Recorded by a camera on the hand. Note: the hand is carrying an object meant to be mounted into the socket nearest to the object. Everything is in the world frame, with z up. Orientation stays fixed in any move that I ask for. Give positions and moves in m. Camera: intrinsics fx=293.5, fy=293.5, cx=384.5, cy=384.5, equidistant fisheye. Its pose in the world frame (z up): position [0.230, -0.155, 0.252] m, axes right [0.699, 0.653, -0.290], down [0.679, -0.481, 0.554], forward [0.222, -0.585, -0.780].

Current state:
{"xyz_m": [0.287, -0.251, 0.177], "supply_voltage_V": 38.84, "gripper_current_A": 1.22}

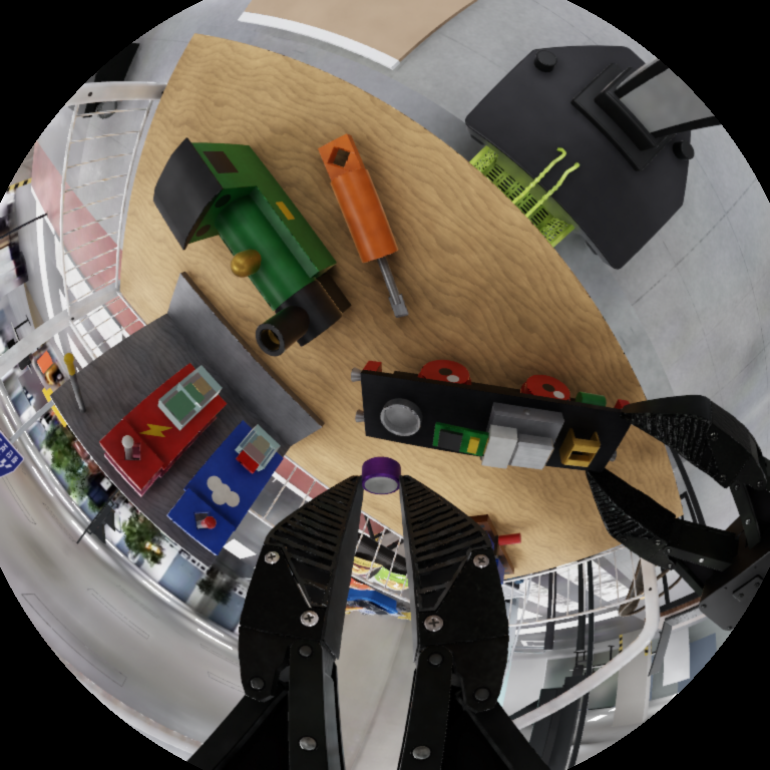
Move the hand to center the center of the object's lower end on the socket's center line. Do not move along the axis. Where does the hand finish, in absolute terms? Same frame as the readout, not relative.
[0.288, -0.253, 0.177]

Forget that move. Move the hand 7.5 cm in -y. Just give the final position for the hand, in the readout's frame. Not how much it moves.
[0.287, -0.326, 0.177]
